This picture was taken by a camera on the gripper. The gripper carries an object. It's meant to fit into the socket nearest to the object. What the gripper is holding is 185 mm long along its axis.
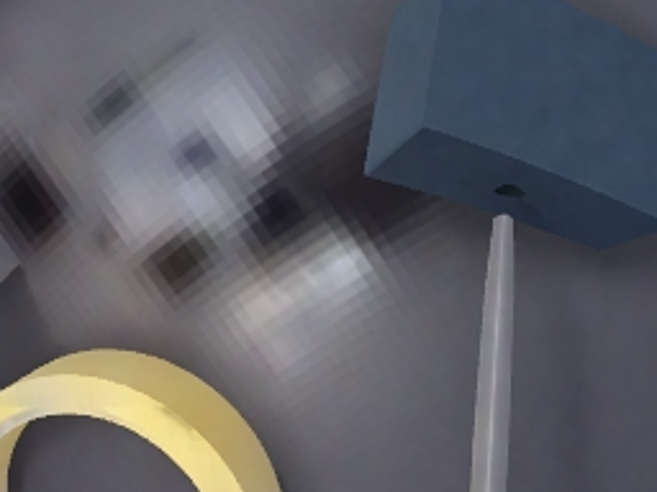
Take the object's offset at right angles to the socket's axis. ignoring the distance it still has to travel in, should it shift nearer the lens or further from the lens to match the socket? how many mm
further from the lens, 2 mm
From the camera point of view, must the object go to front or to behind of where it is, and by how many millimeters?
To behind, 2 mm
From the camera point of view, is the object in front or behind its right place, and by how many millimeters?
In front, 2 mm
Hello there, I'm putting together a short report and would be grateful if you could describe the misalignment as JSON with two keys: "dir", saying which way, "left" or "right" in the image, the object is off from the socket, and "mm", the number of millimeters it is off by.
{"dir": "left", "mm": 1}
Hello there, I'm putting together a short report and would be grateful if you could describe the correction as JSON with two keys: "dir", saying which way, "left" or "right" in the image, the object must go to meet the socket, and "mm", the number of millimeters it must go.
{"dir": "right", "mm": 1}
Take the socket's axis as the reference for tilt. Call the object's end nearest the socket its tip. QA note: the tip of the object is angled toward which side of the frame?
Left
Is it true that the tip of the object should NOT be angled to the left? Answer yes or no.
yes
